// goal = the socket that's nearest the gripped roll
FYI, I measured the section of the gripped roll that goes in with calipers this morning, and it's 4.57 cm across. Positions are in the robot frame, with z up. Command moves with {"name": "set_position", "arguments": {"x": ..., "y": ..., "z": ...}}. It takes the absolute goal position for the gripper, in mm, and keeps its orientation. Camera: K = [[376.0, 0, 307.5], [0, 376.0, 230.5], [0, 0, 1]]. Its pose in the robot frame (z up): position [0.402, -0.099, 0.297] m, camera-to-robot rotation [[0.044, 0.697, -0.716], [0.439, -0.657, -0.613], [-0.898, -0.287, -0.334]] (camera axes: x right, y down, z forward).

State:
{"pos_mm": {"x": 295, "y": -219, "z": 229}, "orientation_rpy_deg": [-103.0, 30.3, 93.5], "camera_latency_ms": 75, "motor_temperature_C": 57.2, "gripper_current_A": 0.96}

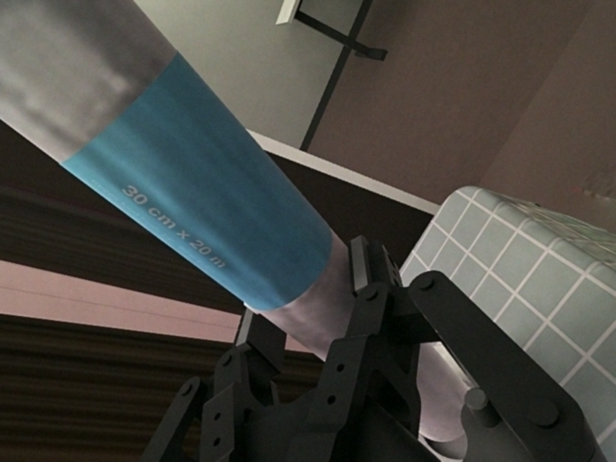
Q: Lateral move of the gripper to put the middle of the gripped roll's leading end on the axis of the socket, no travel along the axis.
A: {"name": "set_position", "arguments": {"x": 299, "y": -216, "z": 227}}
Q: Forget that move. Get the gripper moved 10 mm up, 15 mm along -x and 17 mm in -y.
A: {"name": "set_position", "arguments": {"x": 280, "y": -236, "z": 239}}
